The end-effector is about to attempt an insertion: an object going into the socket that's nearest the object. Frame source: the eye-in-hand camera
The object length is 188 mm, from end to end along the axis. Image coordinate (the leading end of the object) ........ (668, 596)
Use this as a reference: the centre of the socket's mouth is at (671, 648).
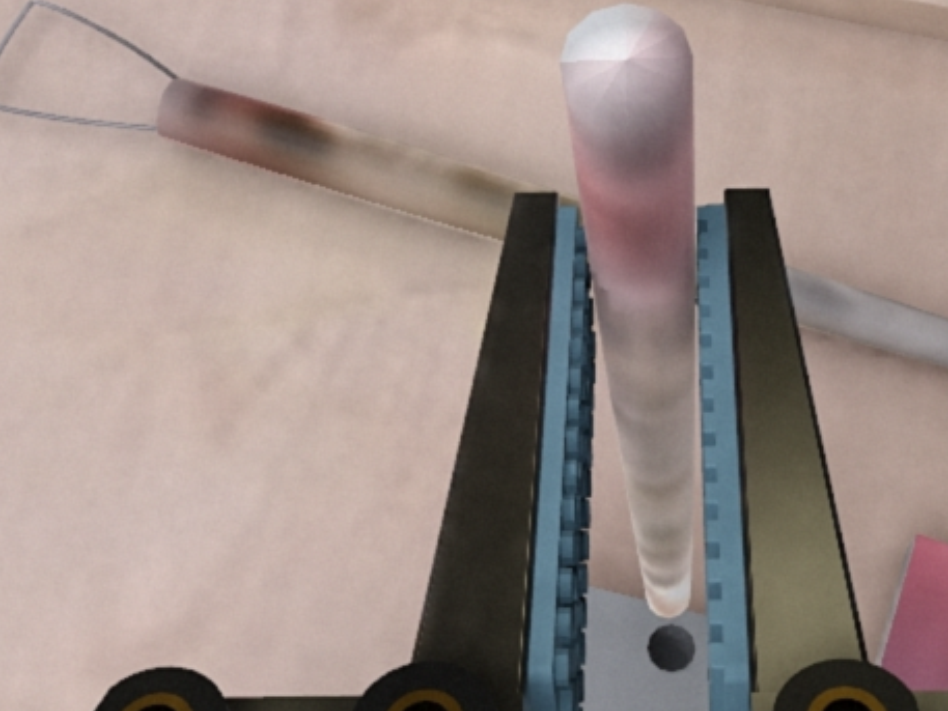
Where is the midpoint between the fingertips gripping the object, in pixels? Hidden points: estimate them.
(644, 292)
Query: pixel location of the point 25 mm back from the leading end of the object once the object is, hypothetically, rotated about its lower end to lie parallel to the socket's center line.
(675, 559)
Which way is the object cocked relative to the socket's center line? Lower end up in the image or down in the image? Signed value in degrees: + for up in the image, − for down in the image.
1.4
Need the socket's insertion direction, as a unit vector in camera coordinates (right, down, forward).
[-0.03, 0.41, 0.91]
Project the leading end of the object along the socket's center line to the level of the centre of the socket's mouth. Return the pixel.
(660, 638)
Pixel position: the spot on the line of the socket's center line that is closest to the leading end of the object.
(680, 607)
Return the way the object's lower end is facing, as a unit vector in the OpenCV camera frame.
[0.04, 0.38, 0.92]
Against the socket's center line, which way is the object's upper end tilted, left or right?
left
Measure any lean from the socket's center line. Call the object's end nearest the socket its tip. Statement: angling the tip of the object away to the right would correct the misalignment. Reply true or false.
false
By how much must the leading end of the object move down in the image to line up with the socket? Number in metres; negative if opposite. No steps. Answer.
0.0021
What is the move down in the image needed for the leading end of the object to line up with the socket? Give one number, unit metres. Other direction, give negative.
0.0021
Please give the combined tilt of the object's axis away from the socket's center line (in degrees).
4.3
